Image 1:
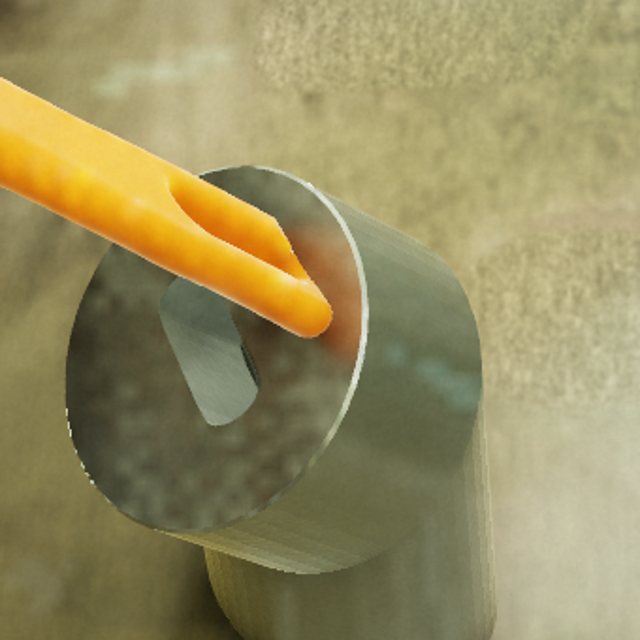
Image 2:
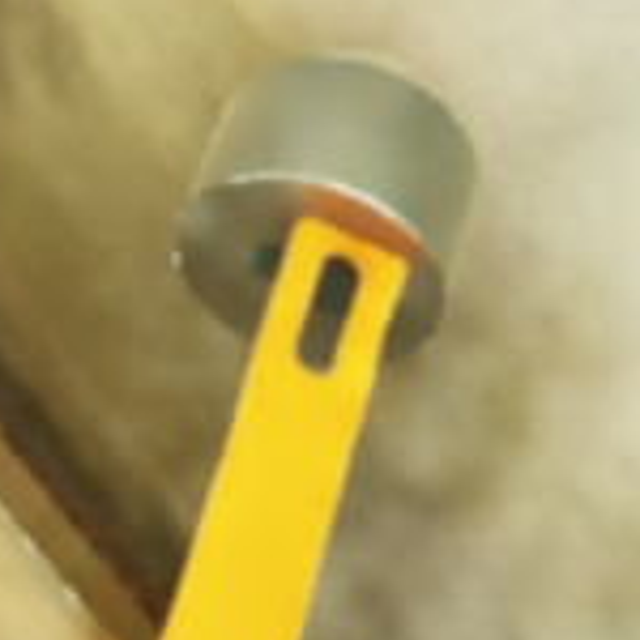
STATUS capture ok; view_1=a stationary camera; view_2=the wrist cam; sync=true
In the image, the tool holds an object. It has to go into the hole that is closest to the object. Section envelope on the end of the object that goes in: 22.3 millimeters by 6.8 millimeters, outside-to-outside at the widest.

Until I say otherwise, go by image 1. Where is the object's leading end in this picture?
(294, 281)
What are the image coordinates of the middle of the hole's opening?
(207, 345)
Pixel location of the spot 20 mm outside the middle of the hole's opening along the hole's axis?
(121, 309)
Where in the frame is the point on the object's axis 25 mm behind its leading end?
(190, 231)
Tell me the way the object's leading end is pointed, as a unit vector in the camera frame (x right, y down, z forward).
[0.61, 0.27, 0.75]
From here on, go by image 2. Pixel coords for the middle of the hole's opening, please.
(307, 282)
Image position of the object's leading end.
(352, 242)
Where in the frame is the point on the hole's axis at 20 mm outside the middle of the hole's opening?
(279, 362)
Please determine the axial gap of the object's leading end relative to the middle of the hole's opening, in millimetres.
1.0 mm
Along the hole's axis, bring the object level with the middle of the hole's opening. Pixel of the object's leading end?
(353, 238)
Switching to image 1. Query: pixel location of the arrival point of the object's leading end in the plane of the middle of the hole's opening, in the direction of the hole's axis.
(298, 283)
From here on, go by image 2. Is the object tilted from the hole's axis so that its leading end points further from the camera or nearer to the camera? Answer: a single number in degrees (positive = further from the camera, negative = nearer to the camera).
1
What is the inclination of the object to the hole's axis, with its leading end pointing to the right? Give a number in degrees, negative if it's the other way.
-1
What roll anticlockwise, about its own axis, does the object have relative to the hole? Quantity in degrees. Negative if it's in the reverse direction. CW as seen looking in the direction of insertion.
6
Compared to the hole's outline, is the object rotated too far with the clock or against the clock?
against
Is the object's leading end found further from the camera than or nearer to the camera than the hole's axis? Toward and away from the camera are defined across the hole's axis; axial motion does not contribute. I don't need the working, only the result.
Nearer
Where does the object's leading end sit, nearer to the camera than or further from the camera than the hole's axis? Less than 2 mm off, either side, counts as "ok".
Nearer
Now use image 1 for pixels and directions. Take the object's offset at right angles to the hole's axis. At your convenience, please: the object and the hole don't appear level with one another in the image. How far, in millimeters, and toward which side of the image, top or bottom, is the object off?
Toward the top, 13.6 mm
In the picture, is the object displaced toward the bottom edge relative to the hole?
No
